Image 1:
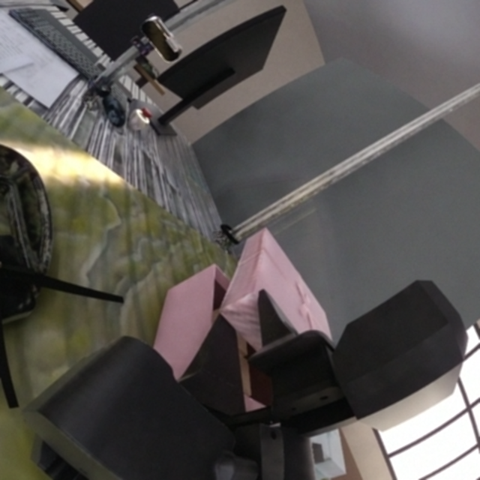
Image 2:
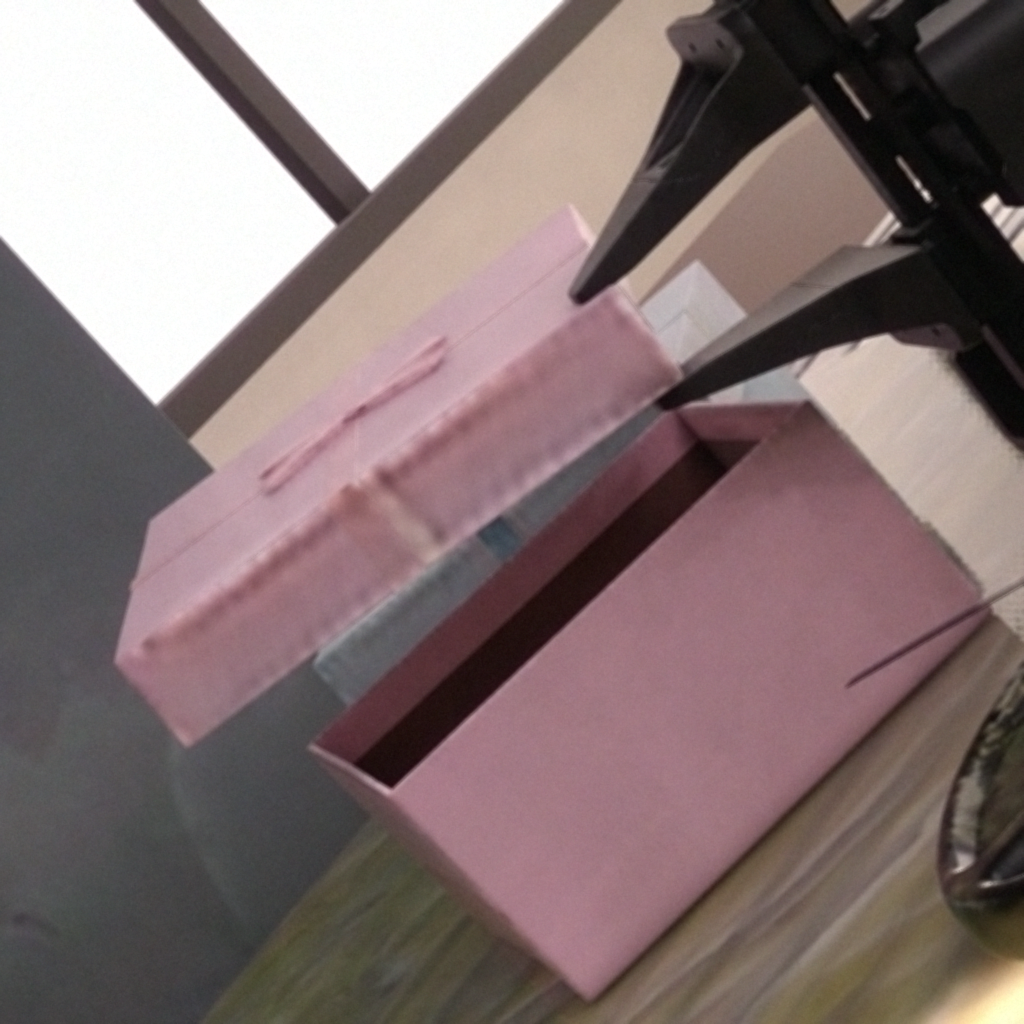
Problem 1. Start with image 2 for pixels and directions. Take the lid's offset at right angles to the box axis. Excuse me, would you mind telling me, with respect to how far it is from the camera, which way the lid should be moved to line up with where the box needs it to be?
Farther from the camera
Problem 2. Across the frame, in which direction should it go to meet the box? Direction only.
right
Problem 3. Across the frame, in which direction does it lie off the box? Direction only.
left
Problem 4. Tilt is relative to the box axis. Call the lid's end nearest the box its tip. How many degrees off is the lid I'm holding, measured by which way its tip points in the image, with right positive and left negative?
-4°
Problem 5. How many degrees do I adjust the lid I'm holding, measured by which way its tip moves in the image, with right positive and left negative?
4°
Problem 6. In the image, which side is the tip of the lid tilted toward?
Left
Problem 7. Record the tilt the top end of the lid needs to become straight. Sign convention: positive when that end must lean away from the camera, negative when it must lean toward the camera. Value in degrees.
4°
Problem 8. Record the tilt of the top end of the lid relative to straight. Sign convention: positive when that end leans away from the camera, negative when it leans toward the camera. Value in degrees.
-4°
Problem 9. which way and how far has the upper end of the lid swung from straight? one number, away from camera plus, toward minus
-4°
